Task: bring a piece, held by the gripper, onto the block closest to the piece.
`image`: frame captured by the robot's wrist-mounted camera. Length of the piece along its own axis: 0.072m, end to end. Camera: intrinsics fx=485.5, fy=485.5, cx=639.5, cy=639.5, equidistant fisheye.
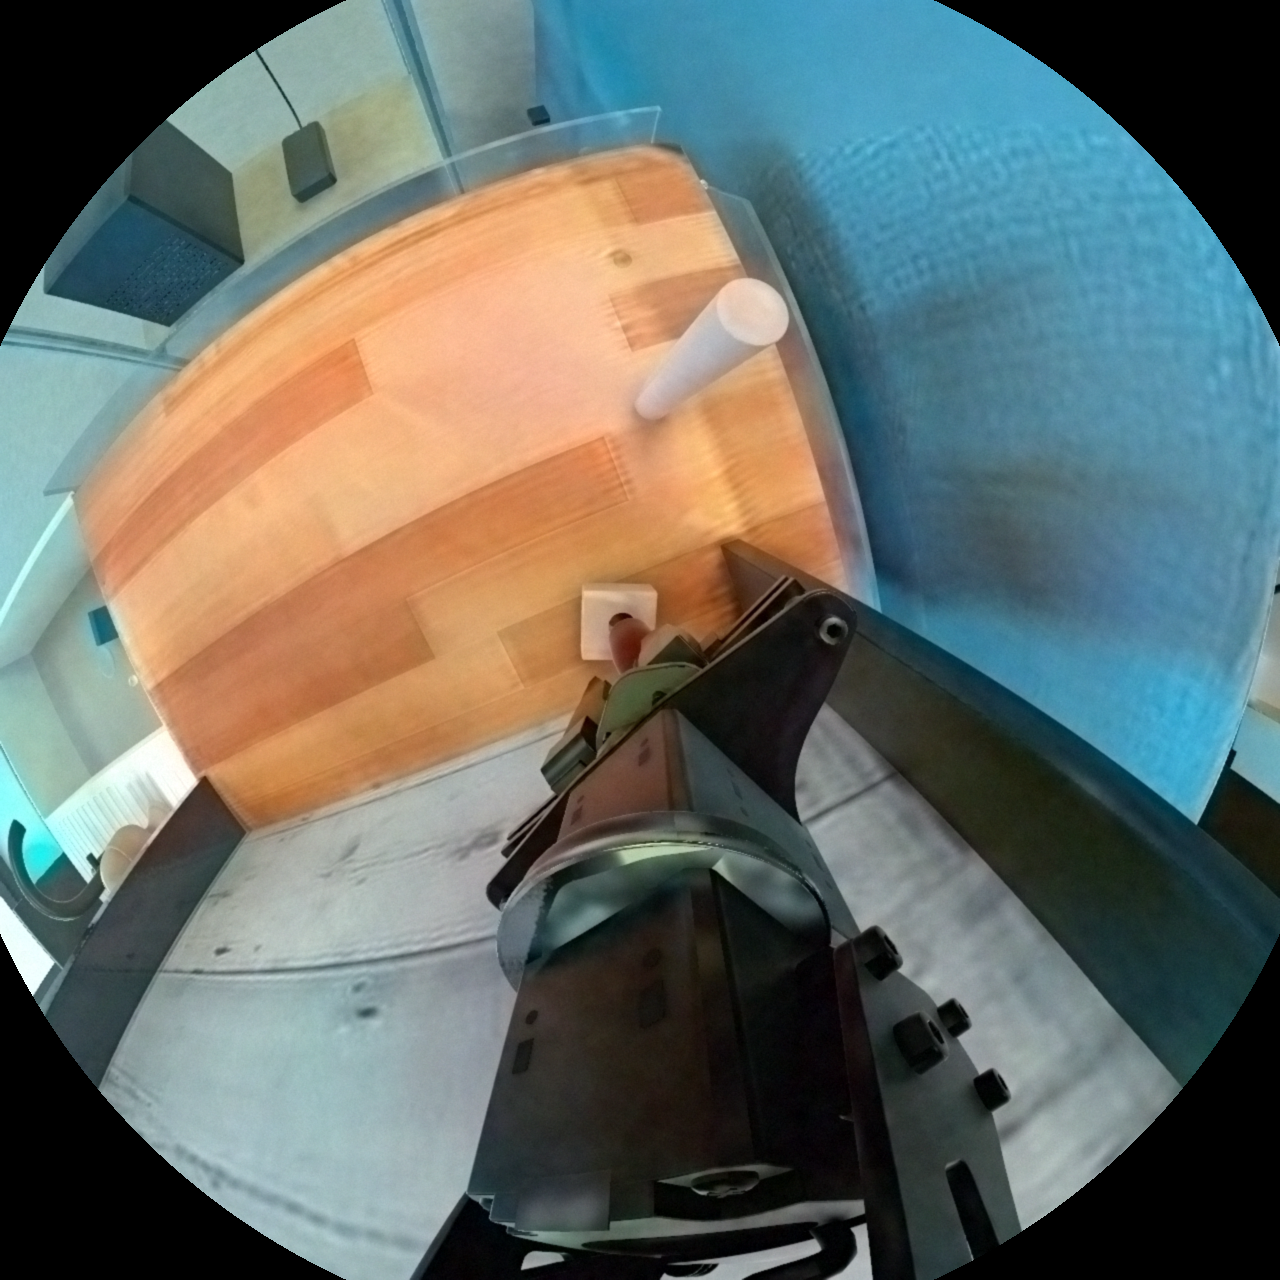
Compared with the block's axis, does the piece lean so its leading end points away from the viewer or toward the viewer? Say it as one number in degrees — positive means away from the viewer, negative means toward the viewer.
-7
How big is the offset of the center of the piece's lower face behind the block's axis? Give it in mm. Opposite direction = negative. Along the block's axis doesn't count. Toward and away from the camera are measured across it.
+3.8
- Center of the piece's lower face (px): [629, 637]
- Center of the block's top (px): [619, 626]
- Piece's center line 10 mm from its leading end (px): [634, 648]
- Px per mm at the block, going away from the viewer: 2.3
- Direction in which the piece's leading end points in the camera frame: [-0.20, -0.40, 0.89]
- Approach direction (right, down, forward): [-0.14, -0.31, 0.94]
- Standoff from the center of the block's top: 6.6 mm
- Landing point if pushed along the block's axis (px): [627, 632]
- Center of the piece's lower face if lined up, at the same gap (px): [621, 631]
